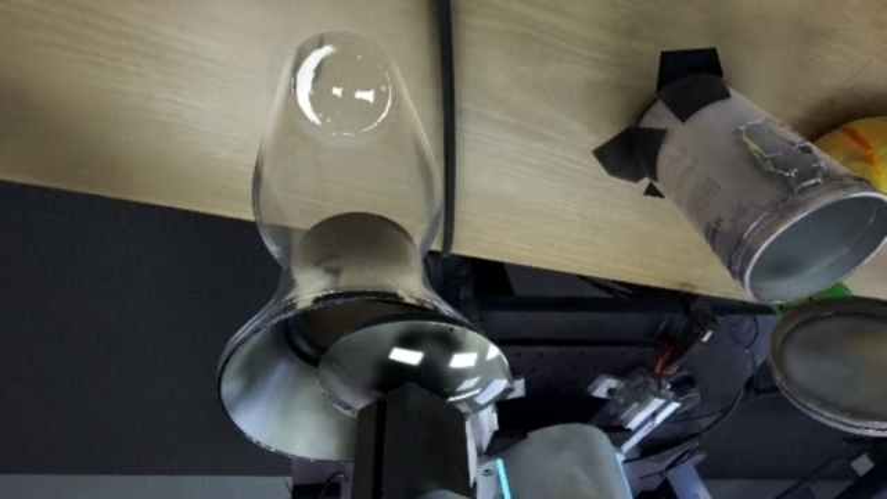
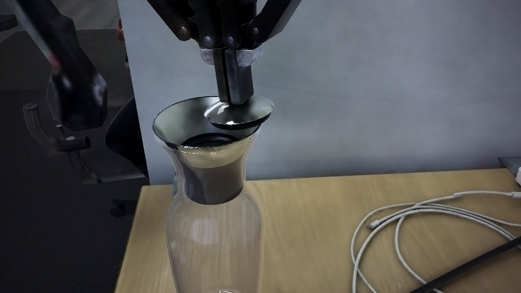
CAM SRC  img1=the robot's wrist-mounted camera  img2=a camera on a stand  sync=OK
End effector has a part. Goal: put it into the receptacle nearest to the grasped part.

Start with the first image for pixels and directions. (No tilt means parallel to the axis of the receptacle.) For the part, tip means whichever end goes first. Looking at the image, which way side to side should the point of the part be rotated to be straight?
Left
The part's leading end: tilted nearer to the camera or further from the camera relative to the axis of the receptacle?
nearer
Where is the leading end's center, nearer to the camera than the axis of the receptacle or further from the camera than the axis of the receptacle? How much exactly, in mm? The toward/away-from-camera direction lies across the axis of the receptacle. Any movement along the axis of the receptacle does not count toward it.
20.6 mm nearer
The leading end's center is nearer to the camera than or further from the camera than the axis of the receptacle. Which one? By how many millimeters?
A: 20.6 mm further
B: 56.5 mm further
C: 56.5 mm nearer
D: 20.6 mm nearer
D
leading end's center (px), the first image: [414, 358]
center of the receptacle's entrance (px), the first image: [359, 393]
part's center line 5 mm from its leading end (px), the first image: [414, 374]
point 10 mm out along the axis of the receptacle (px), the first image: [360, 422]
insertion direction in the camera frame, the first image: [-0.16, -0.62, 0.77]
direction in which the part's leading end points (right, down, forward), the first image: [-0.04, -0.68, 0.73]
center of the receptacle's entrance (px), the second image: [207, 119]
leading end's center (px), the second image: [240, 118]
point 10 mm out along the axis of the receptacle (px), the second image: [206, 107]
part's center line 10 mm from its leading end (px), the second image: [238, 105]
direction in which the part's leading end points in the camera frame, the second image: [0.12, 0.88, 0.46]
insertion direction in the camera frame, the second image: [0.00, 0.84, 0.54]
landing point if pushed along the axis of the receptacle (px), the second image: [240, 124]
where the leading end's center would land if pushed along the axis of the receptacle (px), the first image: [412, 343]
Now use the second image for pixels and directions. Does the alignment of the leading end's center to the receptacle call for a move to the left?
yes
